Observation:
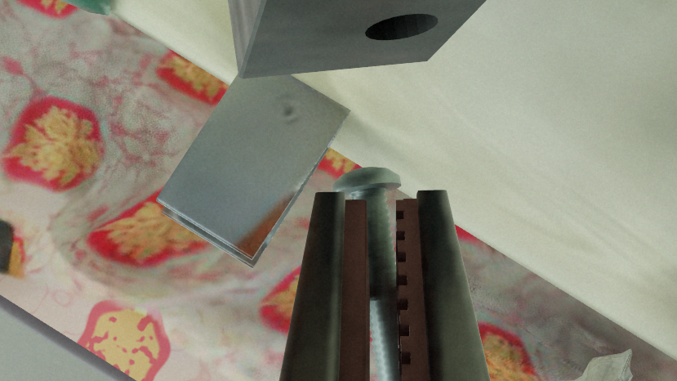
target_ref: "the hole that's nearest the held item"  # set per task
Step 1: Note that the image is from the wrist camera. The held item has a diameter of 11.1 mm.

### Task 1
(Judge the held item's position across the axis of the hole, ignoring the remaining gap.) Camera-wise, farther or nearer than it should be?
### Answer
Farther

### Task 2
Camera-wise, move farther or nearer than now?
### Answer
Nearer

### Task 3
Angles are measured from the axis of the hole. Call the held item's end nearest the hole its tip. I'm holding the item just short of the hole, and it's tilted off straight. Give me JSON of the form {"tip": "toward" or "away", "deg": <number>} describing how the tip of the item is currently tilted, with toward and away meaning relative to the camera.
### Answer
{"tip": "away", "deg": 2.0}

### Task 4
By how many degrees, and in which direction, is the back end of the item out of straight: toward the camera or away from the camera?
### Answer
2.0°, toward the camera

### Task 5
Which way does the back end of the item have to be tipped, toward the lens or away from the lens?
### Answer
Away from the lens

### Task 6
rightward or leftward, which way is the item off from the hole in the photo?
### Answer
leftward

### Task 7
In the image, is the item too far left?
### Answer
Yes
